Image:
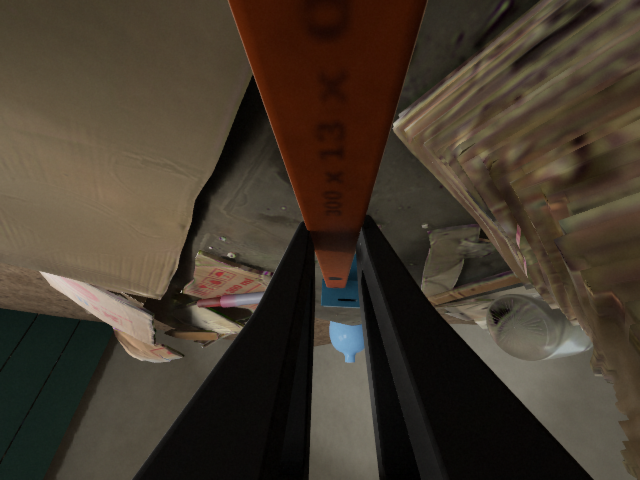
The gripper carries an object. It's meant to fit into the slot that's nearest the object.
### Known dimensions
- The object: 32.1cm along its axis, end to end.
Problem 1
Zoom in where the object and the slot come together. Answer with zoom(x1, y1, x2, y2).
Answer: zoom(290, 250, 390, 350)
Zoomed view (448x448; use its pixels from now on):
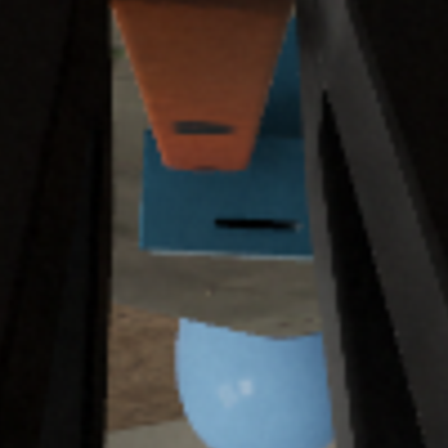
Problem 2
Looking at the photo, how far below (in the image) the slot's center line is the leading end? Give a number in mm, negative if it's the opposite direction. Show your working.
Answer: Leading end at (206, 169), slot at (258, 224)
Gap along the axis ≈ 1.6 mm
Pushed straight in, it lands at (206, 170)
Its miss has a component of 54.5 px up in the image
Scale that way ≈ 5.72 px/mm
Offset = 54.5 / 5.72 = 9.5 mm
So: -9.5
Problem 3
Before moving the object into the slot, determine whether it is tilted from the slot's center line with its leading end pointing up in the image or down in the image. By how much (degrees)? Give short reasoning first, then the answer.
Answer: Leading end at (206, 169)
50 mm back along its center line: (204, 127)
If it were straight, that would be at (203, 132)
The difference has a component of 5.2 px up in the image
At about 7.53 px/mm, that's 5.2 / 7.53 = 0.7 mm
Its rear end leans asin(0.7 / 50) = 1° that way, so its leading end points down in the image
So: 1° down
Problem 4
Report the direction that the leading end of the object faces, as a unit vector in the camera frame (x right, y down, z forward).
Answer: [0.07, 0.31, 0.95]
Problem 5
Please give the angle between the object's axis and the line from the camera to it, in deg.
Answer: 6
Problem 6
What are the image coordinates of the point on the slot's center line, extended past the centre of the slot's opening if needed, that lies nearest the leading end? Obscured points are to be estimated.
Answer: (258, 224)
